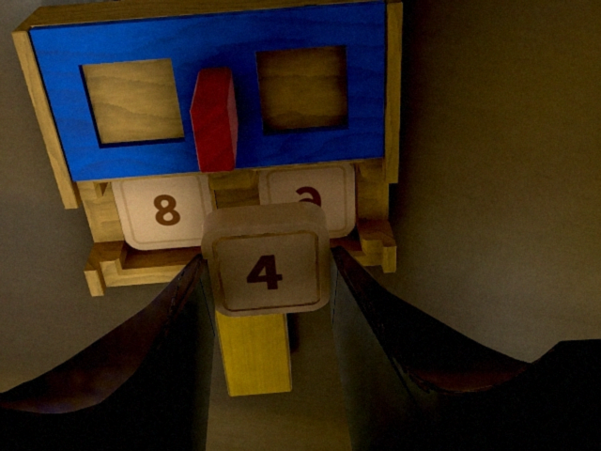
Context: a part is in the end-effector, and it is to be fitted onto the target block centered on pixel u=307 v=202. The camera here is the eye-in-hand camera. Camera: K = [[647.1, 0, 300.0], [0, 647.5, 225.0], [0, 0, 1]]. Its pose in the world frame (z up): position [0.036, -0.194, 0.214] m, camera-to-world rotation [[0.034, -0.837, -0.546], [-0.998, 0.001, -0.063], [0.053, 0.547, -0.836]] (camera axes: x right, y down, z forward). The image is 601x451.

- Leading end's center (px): (267, 250)
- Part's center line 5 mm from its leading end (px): (268, 265)
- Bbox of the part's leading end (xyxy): [198, 198, 328, 298]
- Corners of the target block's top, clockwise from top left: (254, 163), (354, 155), (356, 237), (264, 245)
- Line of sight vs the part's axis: 41 deg
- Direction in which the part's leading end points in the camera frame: [-0.06, -0.63, 0.78]
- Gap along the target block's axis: 38.9 mm
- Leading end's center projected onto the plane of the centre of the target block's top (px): (266, 171)
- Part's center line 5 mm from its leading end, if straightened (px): (268, 263)
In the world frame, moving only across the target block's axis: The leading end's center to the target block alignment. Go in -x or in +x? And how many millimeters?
10.0 mm -x
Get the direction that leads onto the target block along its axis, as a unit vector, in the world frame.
[0.00, 0.00, -1.00]
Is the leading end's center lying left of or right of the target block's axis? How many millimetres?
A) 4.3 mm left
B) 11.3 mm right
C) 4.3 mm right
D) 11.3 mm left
D
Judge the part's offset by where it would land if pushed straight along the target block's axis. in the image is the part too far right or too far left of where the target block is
too far left
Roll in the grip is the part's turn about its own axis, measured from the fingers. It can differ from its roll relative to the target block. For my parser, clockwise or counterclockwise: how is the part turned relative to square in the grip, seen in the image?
counterclockwise
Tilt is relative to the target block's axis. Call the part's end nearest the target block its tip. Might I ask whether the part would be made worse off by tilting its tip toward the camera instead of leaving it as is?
Yes
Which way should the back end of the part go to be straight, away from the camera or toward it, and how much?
Toward the camera, 6 degrees.
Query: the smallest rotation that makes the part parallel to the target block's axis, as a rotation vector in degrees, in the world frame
[-1, 6, 0]
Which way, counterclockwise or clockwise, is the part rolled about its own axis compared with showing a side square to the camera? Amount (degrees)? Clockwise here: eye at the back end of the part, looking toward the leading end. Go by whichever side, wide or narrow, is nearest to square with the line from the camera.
3 deg counterclockwise
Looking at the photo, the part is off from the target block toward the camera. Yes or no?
Yes
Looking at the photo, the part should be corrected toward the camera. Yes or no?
No
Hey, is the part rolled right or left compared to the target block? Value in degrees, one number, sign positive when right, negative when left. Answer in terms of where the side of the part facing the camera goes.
0
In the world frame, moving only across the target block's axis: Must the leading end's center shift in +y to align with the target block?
No
